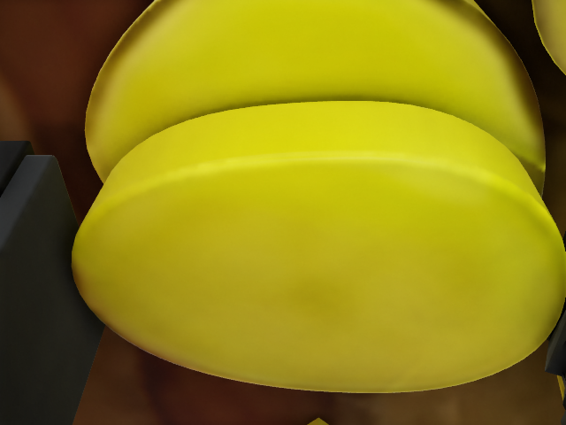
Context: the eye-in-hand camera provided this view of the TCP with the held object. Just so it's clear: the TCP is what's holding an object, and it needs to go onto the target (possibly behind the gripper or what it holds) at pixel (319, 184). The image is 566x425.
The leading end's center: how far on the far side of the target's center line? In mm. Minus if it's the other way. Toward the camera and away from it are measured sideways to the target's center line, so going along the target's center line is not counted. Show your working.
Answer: Leading end at (319,232), target at (319,184)
Gap along the axis ≈ 3.1 mm
Pushed straight on, it lands at (319,216)
Its miss has a component of 31.5 px away from the camera
Scale that way ≈ 6.02 px/mm
Offset = 31.5 / 6.02 = 5.2 mm
Answer: 5.2

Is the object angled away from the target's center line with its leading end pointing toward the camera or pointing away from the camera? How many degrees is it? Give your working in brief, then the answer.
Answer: Leading end at (319,232)
10 mm back along its center line: (319,295)
If it were straight, that would be at (318,291)
The difference has a component of 4.4 px away from the camera
At about 5.85 px/mm, that's 4.4 / 5.85 = 0.8 mm
Its back end leans asin(0.8 / 10) = 5° that way, so its leading end points toward the camera
Answer: toward, 5°
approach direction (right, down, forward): [0.05, -0.66, 0.75]
